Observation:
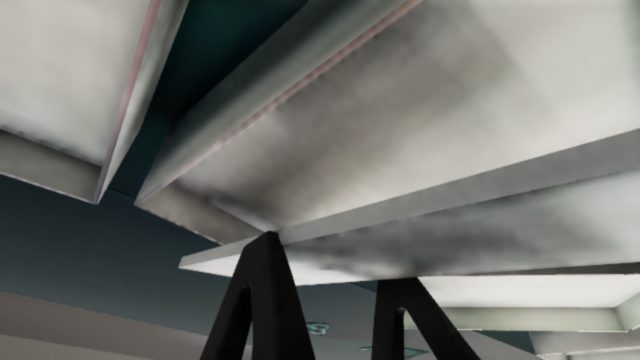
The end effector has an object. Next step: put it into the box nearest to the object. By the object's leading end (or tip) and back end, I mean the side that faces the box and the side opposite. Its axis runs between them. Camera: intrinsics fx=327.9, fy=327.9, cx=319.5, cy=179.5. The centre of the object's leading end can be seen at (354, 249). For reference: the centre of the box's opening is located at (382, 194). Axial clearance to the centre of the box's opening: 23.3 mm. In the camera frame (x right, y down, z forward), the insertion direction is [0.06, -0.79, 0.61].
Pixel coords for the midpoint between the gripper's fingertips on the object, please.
(336, 256)

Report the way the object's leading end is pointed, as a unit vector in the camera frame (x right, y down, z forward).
[0.07, -0.91, 0.42]

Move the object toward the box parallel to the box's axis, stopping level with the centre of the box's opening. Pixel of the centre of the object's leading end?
(354, 193)

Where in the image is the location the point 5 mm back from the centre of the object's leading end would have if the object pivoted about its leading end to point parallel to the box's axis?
(355, 263)

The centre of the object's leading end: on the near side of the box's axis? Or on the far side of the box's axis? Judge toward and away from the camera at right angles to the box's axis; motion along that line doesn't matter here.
Near side

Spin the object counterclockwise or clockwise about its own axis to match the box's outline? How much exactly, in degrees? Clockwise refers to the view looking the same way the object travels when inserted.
6 degrees clockwise

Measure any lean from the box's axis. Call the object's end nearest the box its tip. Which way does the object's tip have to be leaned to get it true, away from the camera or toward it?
Away

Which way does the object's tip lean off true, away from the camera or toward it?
Toward

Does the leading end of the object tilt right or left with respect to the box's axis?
Right

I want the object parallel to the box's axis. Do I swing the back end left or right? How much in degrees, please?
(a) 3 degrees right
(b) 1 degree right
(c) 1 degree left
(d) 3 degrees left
a
